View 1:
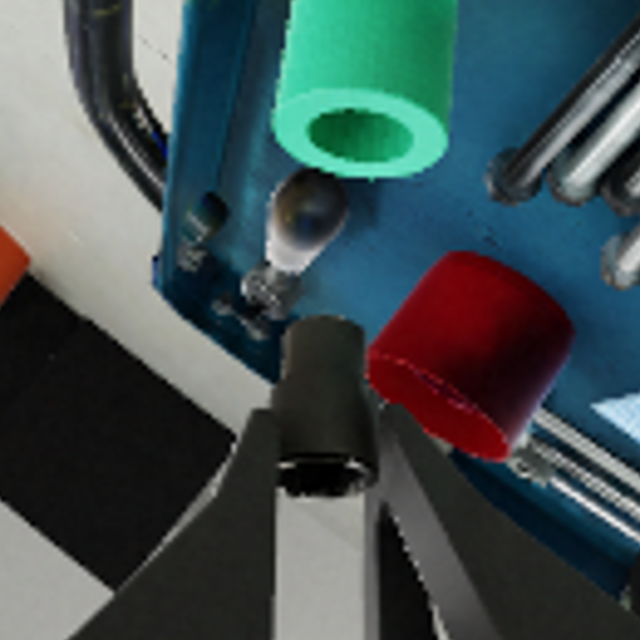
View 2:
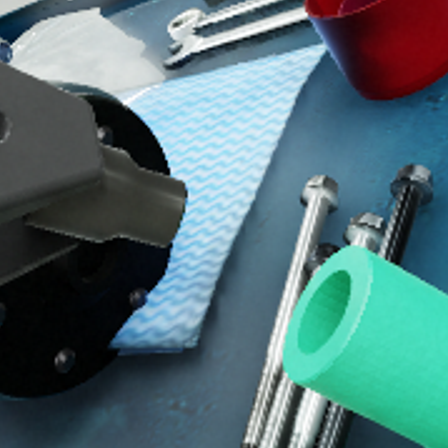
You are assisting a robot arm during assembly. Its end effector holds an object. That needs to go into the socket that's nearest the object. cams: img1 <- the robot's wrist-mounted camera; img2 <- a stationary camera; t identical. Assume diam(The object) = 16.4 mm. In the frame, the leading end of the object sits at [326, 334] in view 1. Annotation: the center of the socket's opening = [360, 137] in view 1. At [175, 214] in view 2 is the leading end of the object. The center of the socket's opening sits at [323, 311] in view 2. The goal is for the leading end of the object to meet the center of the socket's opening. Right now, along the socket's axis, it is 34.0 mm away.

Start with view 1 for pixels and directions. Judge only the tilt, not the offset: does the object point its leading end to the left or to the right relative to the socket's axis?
Left

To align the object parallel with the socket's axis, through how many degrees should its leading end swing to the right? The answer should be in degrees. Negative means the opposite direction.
5

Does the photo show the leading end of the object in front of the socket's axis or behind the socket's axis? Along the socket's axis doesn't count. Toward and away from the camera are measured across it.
Behind

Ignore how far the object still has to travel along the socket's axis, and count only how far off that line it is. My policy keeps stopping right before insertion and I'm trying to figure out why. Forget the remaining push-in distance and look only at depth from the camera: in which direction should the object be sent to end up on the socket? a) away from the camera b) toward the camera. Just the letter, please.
b

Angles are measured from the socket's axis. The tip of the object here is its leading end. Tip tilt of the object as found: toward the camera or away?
As found, the tip is tilted 12° away from the camera.

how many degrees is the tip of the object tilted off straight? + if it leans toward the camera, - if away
-12°

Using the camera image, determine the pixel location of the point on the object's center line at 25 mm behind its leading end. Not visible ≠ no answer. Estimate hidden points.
[321, 480]

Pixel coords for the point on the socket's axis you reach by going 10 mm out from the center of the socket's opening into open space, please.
[353, 190]

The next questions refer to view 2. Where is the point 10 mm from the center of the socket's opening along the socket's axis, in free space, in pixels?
[280, 288]

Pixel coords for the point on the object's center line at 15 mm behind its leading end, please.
[93, 191]

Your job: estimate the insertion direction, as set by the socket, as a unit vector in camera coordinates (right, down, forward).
[0.83, 0.47, 0.30]

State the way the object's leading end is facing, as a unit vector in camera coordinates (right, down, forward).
[0.89, 0.26, 0.37]

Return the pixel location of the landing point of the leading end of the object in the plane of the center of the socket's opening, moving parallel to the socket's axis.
[330, 297]

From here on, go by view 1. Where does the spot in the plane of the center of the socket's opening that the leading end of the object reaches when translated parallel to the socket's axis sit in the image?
[350, 143]
